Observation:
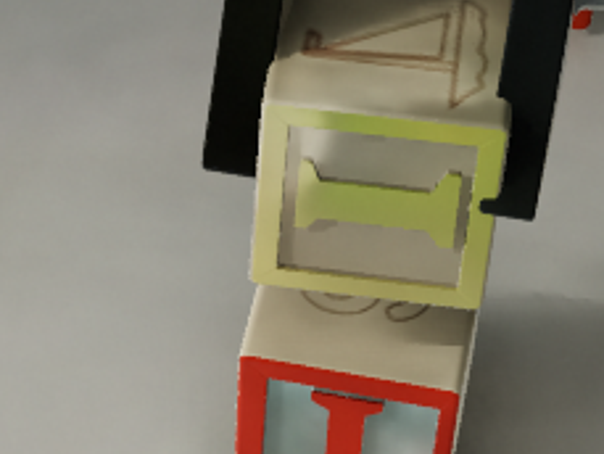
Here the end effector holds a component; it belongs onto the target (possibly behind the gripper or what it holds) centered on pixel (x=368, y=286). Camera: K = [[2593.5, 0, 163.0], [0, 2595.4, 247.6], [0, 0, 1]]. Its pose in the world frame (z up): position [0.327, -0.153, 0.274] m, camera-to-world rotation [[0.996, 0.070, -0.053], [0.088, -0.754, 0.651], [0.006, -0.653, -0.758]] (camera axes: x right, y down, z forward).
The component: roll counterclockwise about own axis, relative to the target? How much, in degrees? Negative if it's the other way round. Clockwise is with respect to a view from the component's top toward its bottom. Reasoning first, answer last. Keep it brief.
Across its bottom, its midline runs from (261, 208) to (487, 235)
Matched to the target, that would run from (262, 203) to (486, 240)
So it's rolled about 4° counterclockwise
=> +4
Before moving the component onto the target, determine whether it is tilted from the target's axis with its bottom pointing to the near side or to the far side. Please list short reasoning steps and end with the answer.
If it were straight, the component would be seen about 42° from end-on
It's seen about 51° from end-on
Its top leans 51 - 42 = 9° to the far side, so its bottom points to the near side
=> near side
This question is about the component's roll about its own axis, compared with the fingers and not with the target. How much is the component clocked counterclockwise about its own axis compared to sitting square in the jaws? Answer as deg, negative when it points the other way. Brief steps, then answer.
Across its bottom, its midline runs from (261, 208) to (487, 235)
Square in the fingers, that would run from (262, 203) to (486, 240)
So it's rolled about 4° counterclockwise
=> +4
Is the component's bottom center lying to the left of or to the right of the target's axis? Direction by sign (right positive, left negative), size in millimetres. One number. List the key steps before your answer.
Bottom at (374, 222), target at (368, 286)
Gap along the axis ≈ 12.8 mm
Pushed straight on, it lands at (367, 284)
Its miss has a component of 1.1 px left
Scale that way ≈ 7.47 px/mm
Offset = 1.1 / 7.47 = 0.1 mm
=> -0.1
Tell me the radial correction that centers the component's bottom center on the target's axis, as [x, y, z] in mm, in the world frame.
[0.1, -0.3, 0.0]
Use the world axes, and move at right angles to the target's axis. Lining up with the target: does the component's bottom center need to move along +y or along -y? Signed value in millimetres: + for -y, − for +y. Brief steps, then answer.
Move right ≈ 0.1 mm, along [1.00, -0.04, 0.00]
Move to the far side ≈ -0.3 mm, along [0.04, 1.00, 0.00]
y: 0.1 × -0.04 + -0.3 × 1.0 = -0.3 mm
=> +0.3
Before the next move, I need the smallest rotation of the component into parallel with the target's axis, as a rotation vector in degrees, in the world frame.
[9, -1, 0]
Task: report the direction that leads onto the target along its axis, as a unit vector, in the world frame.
[0.00, 0.00, -1.00]
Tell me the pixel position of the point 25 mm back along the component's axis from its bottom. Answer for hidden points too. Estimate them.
(391, 67)
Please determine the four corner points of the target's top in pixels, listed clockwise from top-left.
(281, 185), (494, 220), (462, 395), (237, 355)
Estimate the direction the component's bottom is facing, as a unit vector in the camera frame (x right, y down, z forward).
[-0.04, 0.76, 0.65]
